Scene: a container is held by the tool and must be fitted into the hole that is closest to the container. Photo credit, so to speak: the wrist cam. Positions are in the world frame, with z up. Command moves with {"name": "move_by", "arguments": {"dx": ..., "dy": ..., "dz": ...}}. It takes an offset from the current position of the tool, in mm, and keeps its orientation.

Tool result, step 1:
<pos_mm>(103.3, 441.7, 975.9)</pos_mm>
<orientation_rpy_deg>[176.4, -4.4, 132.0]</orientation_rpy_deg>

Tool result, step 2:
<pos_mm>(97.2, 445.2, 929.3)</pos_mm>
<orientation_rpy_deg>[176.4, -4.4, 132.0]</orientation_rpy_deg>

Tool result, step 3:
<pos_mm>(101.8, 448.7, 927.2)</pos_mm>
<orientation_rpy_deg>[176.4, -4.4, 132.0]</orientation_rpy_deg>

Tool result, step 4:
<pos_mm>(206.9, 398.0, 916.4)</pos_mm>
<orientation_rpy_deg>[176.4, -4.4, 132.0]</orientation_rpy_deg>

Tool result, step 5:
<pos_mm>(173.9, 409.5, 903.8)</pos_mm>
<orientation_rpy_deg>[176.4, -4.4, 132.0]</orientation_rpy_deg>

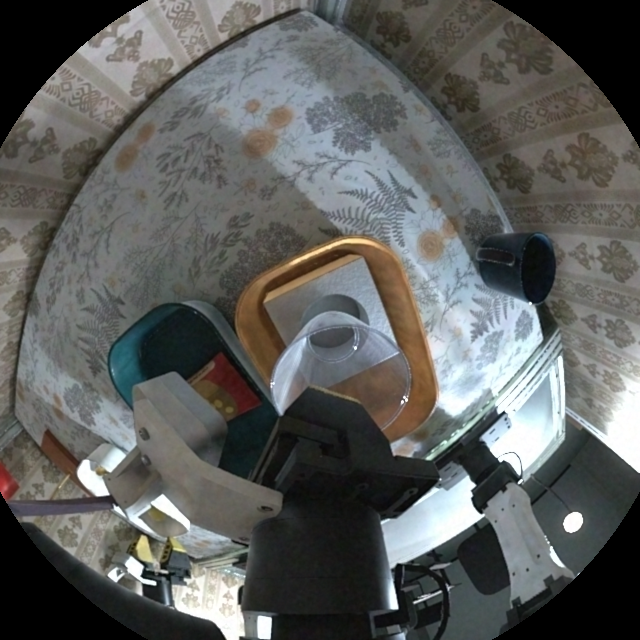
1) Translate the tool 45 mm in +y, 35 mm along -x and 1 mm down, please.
{"name": "move_by", "arguments": {"dx": -35.0, "dy": 45.0, "dz": -1.0}}
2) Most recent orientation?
[176.4, -4.4, 132.0]
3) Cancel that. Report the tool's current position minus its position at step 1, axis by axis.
(70.6, -32.2, -72.1)
